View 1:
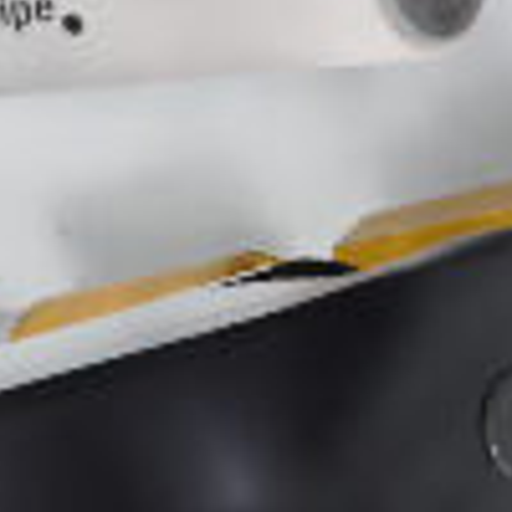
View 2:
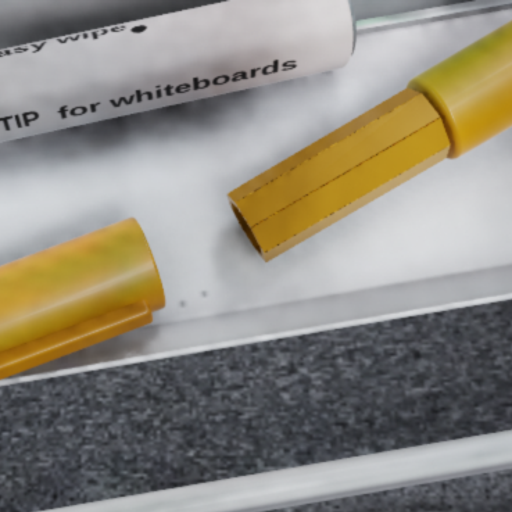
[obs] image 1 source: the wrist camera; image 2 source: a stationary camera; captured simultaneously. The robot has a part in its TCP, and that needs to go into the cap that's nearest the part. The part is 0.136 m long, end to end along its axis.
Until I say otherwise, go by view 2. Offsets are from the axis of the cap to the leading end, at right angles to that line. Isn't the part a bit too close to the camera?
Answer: No
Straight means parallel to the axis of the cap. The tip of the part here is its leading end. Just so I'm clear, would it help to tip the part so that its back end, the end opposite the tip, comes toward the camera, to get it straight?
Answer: No
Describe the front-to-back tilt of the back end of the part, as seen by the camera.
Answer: Leaning toward the camera
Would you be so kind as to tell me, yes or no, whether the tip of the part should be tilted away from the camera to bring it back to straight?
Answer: No
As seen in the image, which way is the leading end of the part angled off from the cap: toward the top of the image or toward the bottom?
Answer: bottom
